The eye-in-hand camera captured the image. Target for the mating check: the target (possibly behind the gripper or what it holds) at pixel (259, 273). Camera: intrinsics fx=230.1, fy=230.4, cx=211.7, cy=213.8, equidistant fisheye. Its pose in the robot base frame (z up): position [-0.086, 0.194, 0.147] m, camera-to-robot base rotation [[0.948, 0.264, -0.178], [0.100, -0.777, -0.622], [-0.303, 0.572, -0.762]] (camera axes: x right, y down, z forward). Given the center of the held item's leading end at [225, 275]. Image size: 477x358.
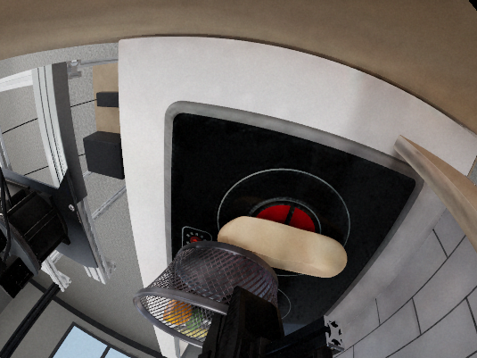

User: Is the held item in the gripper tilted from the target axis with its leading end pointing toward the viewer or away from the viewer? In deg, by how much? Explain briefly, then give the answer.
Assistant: If it were straight, the held item would be seen about 53° from end-on
It's seen about 61° from end-on
Its tail end leans 61 - 53 = 8° away from the viewer, so its leading end points toward the viewer
Answer: toward, 8°
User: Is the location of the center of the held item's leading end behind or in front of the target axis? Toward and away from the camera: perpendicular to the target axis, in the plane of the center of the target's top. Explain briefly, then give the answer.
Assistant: Leading end at [225, 275], target at [259, 273]
Gap along the axis ≈ 32.0 mm
Pushed straight on, it lands at [235, 248]
Its miss has a component of 18.0 px toward the viewer
Scale that way ≈ 0.72 px/mm
Offset = 18.0 / 0.72 = 25.0 mm
Answer: in front
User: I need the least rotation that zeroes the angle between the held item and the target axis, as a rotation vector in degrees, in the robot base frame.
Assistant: [-8, 0, 0]
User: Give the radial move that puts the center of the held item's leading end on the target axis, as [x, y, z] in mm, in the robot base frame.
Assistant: [28.5, -23.9, 0.0]
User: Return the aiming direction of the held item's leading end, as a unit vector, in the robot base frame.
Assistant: [0.00, 0.13, -0.99]
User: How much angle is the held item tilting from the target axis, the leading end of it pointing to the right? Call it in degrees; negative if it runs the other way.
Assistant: 0
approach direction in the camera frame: [0.30, -0.57, 0.76]
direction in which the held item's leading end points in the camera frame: [0.32, -0.67, 0.67]
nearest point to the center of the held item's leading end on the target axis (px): [253, 300]
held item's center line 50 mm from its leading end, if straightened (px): [205, 330]
